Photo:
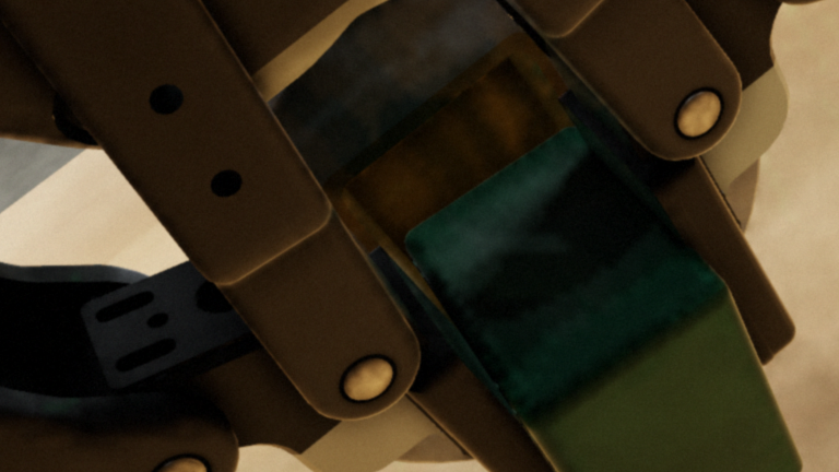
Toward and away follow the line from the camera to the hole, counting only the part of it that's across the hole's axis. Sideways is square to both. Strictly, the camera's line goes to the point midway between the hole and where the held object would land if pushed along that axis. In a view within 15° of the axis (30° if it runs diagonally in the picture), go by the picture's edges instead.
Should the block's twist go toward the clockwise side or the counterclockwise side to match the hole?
counterclockwise

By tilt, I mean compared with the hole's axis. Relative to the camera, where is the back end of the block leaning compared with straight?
Away from the camera

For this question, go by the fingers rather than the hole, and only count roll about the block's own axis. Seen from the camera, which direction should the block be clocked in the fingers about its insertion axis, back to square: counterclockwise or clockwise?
counterclockwise

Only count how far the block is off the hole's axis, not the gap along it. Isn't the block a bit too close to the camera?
No
